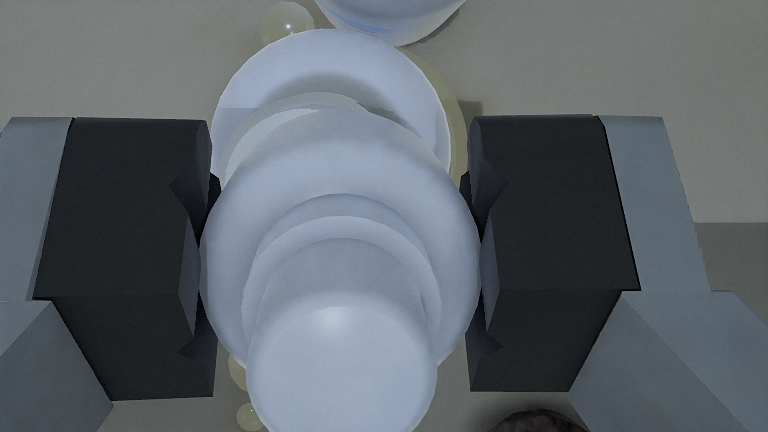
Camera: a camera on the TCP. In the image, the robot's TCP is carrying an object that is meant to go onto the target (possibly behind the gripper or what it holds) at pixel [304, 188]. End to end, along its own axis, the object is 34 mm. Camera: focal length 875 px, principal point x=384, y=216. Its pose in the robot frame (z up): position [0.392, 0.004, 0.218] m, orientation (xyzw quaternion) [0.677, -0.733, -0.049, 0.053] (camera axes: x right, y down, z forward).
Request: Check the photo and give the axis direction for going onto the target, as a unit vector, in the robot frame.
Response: [0.00, 0.00, -1.00]

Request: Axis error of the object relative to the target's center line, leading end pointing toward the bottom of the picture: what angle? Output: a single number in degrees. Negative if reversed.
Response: -5

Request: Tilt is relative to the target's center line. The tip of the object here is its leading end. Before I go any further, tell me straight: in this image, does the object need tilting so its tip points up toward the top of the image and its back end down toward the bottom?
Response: No

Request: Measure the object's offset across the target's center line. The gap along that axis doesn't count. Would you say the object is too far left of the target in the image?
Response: No

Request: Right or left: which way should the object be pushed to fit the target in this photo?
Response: It should be pushed to the left.

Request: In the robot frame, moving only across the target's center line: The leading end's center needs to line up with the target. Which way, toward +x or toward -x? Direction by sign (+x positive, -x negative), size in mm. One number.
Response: 3.5

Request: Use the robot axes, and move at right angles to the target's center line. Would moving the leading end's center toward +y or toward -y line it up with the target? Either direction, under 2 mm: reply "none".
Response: +y

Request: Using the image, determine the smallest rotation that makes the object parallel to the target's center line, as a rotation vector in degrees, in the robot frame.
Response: [-2, 5, 0]

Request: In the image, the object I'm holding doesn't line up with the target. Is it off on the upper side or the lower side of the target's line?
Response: lower

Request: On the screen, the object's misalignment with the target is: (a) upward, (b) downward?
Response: (b) downward

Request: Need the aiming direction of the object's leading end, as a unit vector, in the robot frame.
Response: [0.10, 0.03, -0.99]

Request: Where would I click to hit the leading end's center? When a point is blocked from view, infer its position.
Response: x=341, y=227

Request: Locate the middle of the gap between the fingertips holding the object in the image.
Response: x=340, y=150

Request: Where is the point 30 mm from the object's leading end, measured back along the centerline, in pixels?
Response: x=341, y=353

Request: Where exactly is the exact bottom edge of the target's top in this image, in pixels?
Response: x=305, y=273

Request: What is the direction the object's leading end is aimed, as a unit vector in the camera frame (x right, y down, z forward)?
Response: [-0.05, -0.23, 0.97]

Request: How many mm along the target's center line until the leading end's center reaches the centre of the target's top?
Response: Hard to tell when looking along the axis: about 1 to 12 mm. A side view would help.

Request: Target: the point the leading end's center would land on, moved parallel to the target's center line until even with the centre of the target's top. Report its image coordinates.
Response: x=342, y=221
